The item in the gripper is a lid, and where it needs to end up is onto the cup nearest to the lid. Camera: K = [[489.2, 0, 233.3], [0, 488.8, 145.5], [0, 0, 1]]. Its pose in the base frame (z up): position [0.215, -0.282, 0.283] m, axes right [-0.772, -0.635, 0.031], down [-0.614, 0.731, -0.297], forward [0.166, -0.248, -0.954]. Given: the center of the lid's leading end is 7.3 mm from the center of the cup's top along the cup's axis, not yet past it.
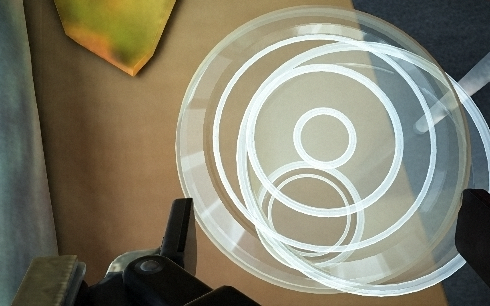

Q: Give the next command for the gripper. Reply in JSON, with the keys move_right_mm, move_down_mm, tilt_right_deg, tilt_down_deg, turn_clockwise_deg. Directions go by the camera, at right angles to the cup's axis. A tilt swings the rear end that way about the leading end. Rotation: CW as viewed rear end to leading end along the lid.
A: {"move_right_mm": 18.7, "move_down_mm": 2.8, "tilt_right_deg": 0, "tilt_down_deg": -4, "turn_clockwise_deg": 0}
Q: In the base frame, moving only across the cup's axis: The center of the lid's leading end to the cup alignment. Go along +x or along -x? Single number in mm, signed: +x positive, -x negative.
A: -16.2
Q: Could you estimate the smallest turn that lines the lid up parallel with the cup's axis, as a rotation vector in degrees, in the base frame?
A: [3, 2, 0]
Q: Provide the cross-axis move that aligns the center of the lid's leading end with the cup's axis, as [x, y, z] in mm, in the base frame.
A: [-16.2, -9.8, 0.0]
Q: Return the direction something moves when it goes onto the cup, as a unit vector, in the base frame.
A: [0.00, 0.00, -1.00]
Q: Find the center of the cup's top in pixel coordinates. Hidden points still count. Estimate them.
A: (369, 157)
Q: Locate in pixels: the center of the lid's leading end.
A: (320, 143)
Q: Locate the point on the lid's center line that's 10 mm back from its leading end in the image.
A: (326, 136)
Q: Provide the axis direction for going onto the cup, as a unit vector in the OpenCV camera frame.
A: [-0.03, 0.30, 0.95]
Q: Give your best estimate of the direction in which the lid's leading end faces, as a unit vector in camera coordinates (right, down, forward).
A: [-0.02, 0.23, 0.97]
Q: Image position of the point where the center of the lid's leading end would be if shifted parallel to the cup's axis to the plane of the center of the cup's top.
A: (315, 149)
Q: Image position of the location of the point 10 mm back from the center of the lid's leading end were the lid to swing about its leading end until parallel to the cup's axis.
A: (326, 133)
